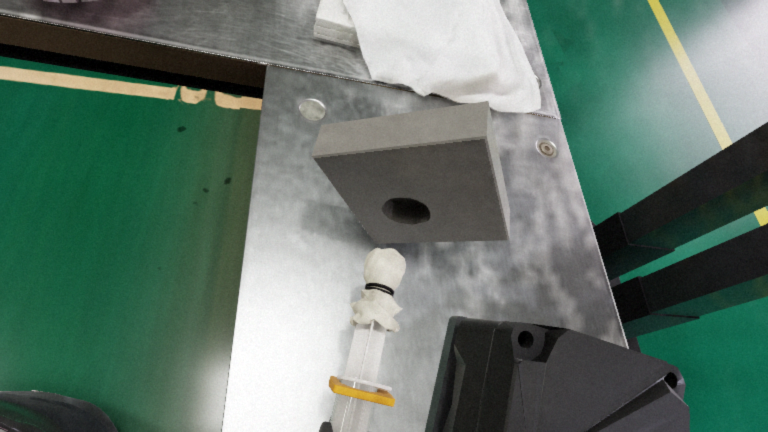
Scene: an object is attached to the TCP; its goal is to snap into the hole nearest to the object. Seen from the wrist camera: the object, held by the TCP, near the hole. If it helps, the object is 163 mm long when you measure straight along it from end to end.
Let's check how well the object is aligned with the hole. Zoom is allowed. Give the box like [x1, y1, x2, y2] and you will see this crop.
[260, 162, 530, 432]
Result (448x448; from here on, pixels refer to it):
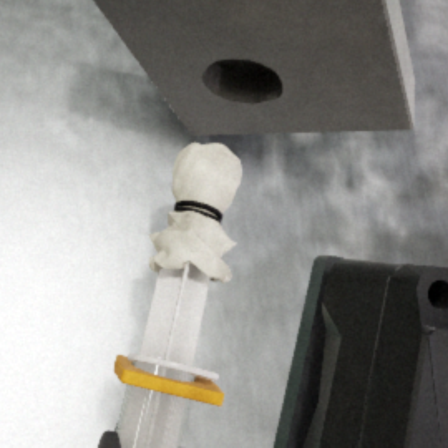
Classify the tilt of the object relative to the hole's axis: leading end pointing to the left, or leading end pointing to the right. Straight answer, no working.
Right
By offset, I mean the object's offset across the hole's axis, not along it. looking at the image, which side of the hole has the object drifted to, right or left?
left
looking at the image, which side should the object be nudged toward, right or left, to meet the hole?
right
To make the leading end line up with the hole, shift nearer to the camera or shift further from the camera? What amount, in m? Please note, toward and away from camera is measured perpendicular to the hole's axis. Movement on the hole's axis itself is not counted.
Further, 0.0005 m
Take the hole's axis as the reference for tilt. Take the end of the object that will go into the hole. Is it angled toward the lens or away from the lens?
Toward the lens
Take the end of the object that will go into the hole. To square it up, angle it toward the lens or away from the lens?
Away from the lens
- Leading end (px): (214, 147)
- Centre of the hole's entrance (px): (242, 82)
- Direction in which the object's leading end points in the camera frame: [0.21, -0.89, 0.40]
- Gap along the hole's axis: 0.0234 m
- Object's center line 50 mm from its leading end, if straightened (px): (183, 324)
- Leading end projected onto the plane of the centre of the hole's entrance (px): (226, 79)
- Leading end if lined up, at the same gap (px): (231, 151)
